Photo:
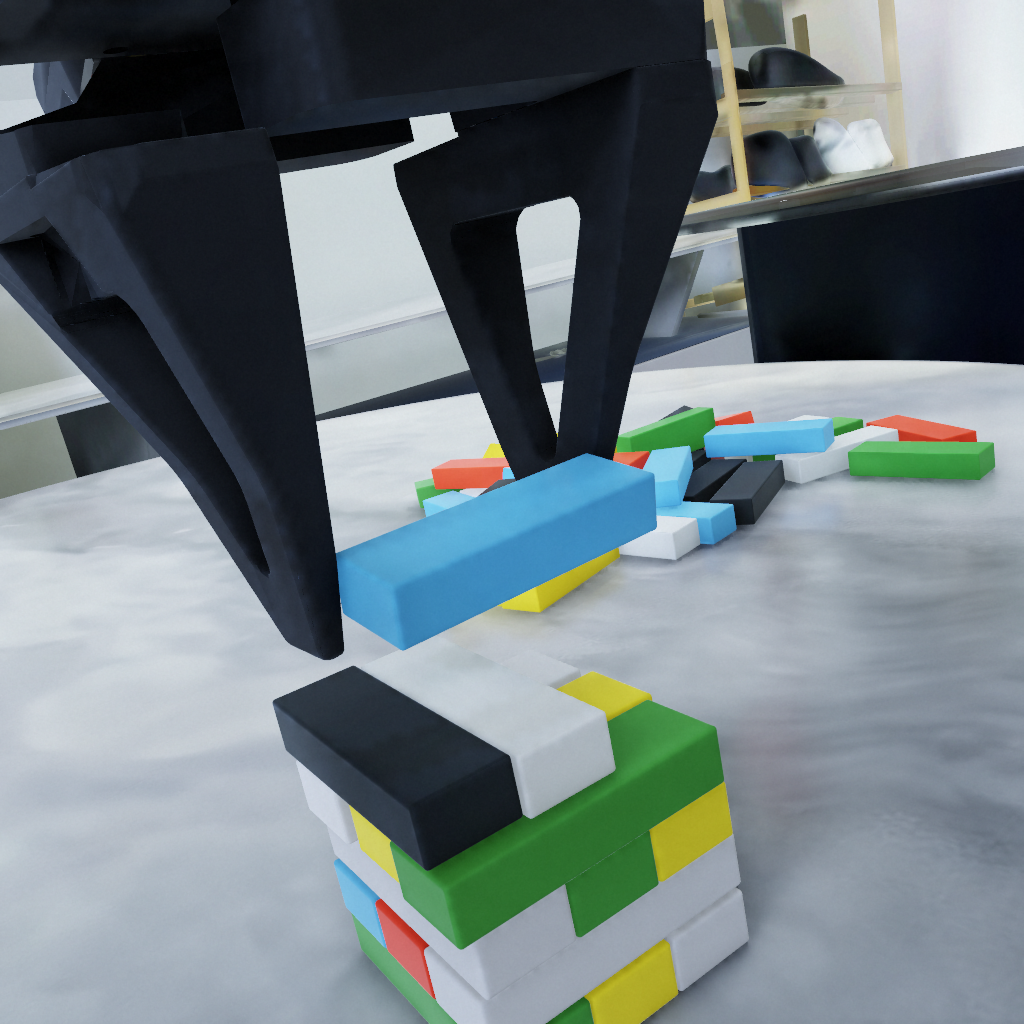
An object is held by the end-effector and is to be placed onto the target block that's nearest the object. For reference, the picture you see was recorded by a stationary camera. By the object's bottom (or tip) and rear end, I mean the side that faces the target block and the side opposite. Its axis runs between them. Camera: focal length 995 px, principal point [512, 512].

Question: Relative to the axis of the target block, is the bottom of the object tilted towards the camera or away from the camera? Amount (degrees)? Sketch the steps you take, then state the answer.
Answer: Bottom at [508, 570]
10 mm back along its center line: [502, 511]
If it were straight, that would be at [496, 509]
The difference has a component of 2.3 px towards the camera
At about 1.73 px/mm, that's 2.3 / 1.73 = 1.3 mm
Its rear end leans asin(1.3 / 10) = 7° that way, so its bottom points away from the camera
So: 7° away

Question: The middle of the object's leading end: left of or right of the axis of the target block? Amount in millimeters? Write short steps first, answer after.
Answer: Bottom at [508, 570], target block at [579, 703]
Gap along the axis ≈ 28.7 mm
Pushed straight on, it lands at [542, 731]
Its miss has a component of 41.9 px left
Scale that way ≈ 5.94 px/mm
Offset = 41.9 / 5.94 = 7.1 mm
So: 7.1 mm left

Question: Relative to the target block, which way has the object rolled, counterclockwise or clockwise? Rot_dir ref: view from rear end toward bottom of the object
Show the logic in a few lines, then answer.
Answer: Across its bottom, its midline runs from [370, 633] to [623, 517]
Matched to the target block, that would run from [366, 630] to [628, 519]
So it's rolled about 3° counterclockwise
So: Counterclockwise

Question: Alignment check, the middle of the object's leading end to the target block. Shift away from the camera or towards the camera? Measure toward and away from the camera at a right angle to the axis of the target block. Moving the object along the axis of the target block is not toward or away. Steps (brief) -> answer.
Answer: Bottom at [508, 570], target block at [579, 703]
Gap along the axis ≈ 28.7 mm
Pushed straight on, it lands at [542, 731]
Its miss has a component of 20.9 px towards the camera
Scale that way ≈ 2.81 px/mm
Offset = 20.9 / 2.81 = 7.4 mm
So: Away

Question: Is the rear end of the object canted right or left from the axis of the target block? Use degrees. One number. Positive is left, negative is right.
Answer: -5

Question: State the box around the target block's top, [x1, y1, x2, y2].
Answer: [505, 668, 654, 742]

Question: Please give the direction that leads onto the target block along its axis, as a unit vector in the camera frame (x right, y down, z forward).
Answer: [0.19, 0.94, 0.27]

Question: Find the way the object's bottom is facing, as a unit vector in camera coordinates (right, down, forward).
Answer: [0.10, 0.91, 0.39]
